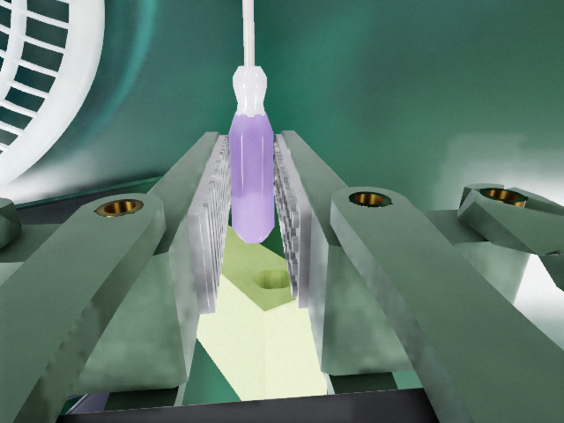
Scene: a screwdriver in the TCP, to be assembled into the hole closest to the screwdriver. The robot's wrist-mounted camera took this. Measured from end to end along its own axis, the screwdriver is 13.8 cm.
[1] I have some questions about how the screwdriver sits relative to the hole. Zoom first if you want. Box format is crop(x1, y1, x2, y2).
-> crop(100, 70, 370, 340)
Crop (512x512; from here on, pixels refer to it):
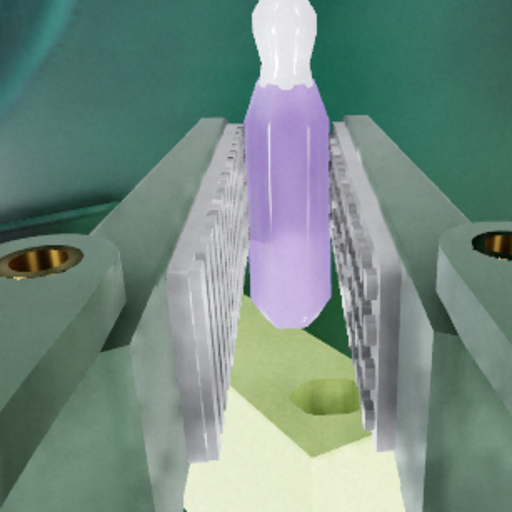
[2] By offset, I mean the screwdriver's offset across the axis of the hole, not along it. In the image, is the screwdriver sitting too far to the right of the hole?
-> No
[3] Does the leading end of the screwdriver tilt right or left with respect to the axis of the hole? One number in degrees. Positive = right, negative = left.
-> -1
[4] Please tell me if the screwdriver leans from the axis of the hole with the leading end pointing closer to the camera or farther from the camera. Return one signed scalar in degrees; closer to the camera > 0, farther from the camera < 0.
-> -9
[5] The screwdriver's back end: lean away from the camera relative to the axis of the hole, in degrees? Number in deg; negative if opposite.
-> -9
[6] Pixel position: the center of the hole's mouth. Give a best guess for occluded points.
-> [329, 395]
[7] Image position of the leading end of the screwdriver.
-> [291, 316]
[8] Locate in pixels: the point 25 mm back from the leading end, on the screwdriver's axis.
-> [288, 203]
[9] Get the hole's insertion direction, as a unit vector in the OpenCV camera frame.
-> [0.00, 0.96, 0.29]
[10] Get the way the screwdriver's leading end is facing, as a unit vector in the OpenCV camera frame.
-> [-0.02, 0.90, 0.44]
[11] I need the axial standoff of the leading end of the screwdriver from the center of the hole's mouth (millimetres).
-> 18.5
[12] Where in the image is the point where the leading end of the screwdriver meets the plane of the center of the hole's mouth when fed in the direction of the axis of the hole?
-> [293, 396]
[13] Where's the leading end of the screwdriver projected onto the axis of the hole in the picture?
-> [328, 316]
